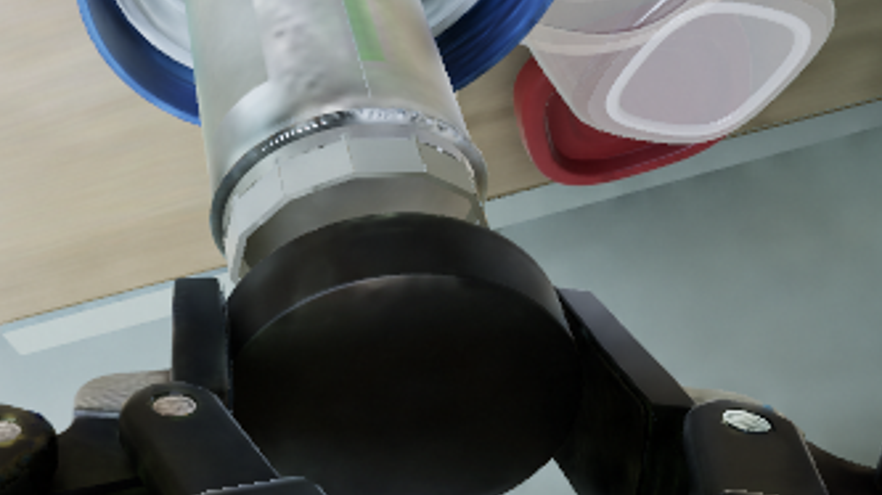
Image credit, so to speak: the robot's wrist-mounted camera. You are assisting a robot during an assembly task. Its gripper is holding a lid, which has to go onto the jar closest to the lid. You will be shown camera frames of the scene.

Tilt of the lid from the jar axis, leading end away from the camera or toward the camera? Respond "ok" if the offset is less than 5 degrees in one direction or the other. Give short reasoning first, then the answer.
Leading end at (384, 348)
10 mm back along its center line: (396, 400)
If it were straight, that would be at (399, 410)
The difference has a component of 8.1 px toward the camera
At about 3.46 px/mm, that's 8.1 / 3.46 = 2.3 mm
Its rear end leans asin(2.3 / 10) = 13° that way, so its leading end points away from the camera
So: Away
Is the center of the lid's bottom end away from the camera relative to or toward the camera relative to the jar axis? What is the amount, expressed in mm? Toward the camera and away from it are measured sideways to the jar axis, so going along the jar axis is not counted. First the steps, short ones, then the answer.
Leading end at (384, 348), jar at (358, 256)
Gap along the axis ≈ 25.4 mm
Pushed straight on, it lands at (350, 212)
Its miss has a component of 44.6 px toward the camera
Scale that way ≈ 3.62 px/mm
Offset = 44.6 / 3.62 = 12.3 mm
So: Toward, 12.3 mm
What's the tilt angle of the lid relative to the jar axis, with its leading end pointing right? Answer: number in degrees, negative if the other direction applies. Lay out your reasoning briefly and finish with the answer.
Leading end at (384, 348)
10 mm back along its center line: (396, 400)
If it were straight, that would be at (399, 410)
The difference has a component of 1.4 px left
At about 7.36 px/mm, that's 1.4 / 7.36 = 0.2 mm
Its rear end leans asin(0.2 / 10) = 1° that way, so its leading end points right
So: 1
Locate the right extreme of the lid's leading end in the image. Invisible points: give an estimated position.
(561, 312)
